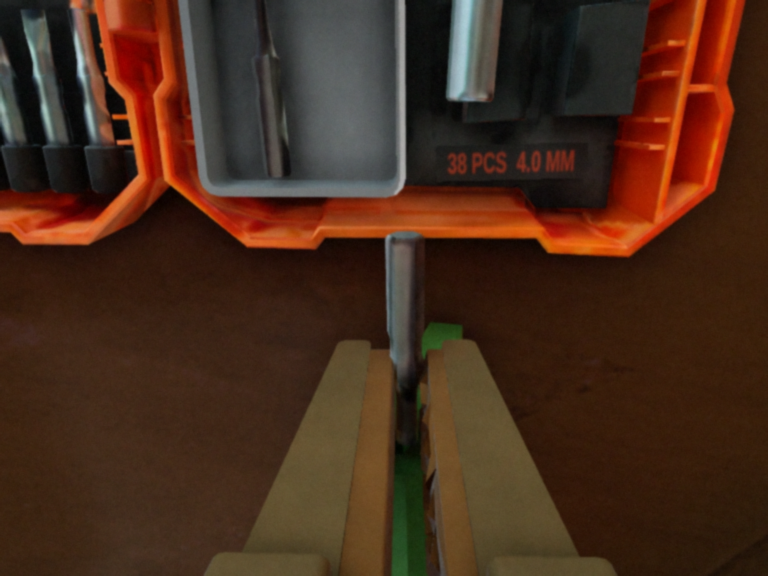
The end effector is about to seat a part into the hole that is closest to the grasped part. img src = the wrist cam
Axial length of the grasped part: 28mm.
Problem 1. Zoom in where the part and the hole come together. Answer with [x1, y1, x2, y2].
[220, 190, 580, 550]
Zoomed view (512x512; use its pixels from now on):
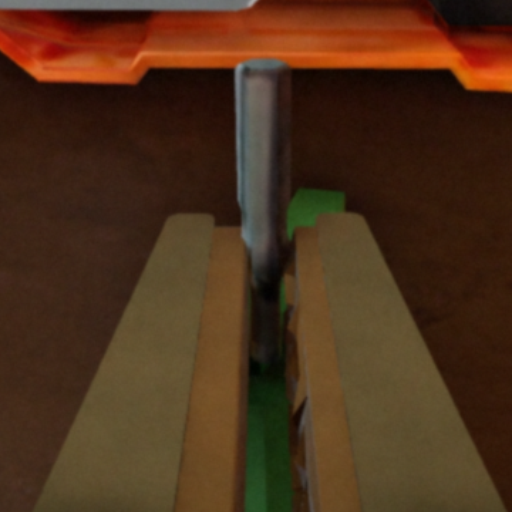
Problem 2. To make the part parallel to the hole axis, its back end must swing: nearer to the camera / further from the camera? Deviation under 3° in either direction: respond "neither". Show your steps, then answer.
If it were straight, the part would be seen about 53° from end-on
It's seen about 53° from end-on
Its back end leans 53 - 53 = 0°
Answer: neither
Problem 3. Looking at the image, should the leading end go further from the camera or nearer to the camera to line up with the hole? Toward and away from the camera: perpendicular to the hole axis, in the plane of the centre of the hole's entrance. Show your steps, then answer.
Leading end at (265, 356), hole at (244, 358)
Gap along the axis ≈ 2.4 mm
Pushed straight in, it lands at (266, 377)
Its miss has a component of 20.2 px nearer to the camera
Scale that way ≈ 6.73 px/mm
Offset = 20.2 / 6.73 = 3.0 mm
Answer: further
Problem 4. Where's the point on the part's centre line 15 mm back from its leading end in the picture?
(264, 210)
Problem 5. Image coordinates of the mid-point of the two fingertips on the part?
(265, 280)
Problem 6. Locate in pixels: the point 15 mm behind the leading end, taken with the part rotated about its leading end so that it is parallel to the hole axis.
(262, 211)
